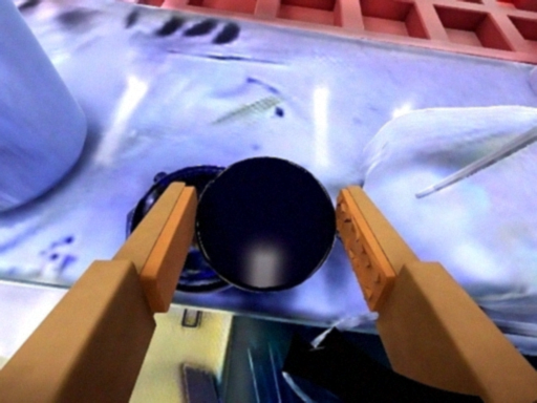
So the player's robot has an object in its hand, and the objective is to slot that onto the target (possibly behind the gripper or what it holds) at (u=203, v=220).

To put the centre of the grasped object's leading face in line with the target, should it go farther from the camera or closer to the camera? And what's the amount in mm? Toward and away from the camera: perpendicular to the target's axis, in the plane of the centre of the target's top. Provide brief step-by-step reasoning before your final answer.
Lower end at (266, 219), target at (203, 220)
Gap along the axis ≈ 9.6 mm
Pushed straight on, it lands at (264, 230)
Its miss has a component of 17.0 px closer to the camera
Scale that way ≈ 2.59 px/mm
Offset = 17.0 / 2.59 = 6.6 mm
Final answer: 6.6 mm farther
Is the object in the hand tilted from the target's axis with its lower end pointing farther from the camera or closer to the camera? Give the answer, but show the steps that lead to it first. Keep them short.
Lower end at (266, 219)
10 mm back along its center line: (267, 208)
If it were straight, that would be at (268, 204)
The difference has a component of 3.3 px closer to the camera
At about 3.12 px/mm, that's 3.3 / 3.12 = 1.1 mm
Its tail end leans asin(1.1 / 10) = 6° that way, so its lower end points farther from the camera
Final answer: farther
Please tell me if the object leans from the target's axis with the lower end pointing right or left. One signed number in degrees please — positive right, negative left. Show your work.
Lower end at (266, 219)
10 mm back along its center line: (267, 208)
If it were straight, that would be at (268, 204)
The difference has a component of 1.9 px left
At about 3.46 px/mm, that's 1.9 / 3.46 = 0.5 mm
Its tail end leans asin(0.5 / 10) = 3° that way, so its lower end points right
Final answer: 3
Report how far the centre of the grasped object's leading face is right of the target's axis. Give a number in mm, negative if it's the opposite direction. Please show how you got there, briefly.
Lower end at (266, 219), target at (203, 220)
Gap along the axis ≈ 9.6 mm
Pushed straight on, it lands at (264, 230)
Its miss has a component of 59.6 px right
Scale that way ≈ 2.85 px/mm
Offset = 59.6 / 2.85 = 20.9 mm
Final answer: 20.9
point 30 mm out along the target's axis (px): (186, 169)
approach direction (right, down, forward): [-0.08, 0.49, 0.87]
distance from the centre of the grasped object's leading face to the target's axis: 21.9 mm
